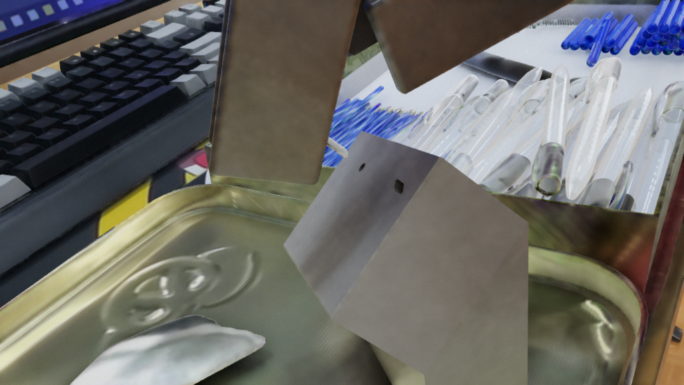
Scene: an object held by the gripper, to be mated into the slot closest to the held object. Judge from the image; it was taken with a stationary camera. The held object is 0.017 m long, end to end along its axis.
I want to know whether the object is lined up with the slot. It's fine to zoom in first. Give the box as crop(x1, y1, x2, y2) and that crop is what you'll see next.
crop(310, 100, 440, 230)
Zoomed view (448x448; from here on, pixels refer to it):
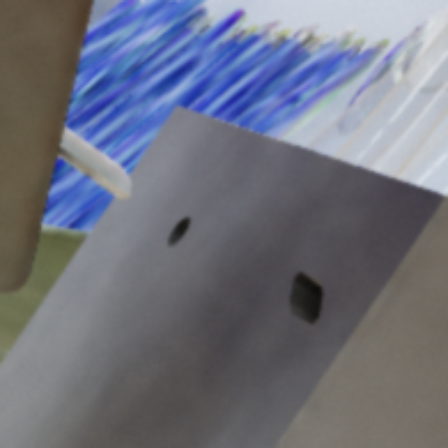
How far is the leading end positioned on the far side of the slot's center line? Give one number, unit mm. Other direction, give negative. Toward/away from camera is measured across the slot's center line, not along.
+1.3
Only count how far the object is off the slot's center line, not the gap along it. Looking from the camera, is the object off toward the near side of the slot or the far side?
Far side
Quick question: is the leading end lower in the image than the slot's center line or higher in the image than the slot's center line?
lower
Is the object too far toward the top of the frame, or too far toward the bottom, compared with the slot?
Too far toward the bottom
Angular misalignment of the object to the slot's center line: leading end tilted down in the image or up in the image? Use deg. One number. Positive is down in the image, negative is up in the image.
0
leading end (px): [126, 187]
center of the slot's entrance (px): [306, 297]
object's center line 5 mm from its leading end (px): [73, 149]
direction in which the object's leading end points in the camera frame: [0.78, 0.53, 0.32]
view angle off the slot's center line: 67°
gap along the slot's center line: 16.3 mm
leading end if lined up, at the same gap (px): [139, 178]
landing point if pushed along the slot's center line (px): [292, 305]
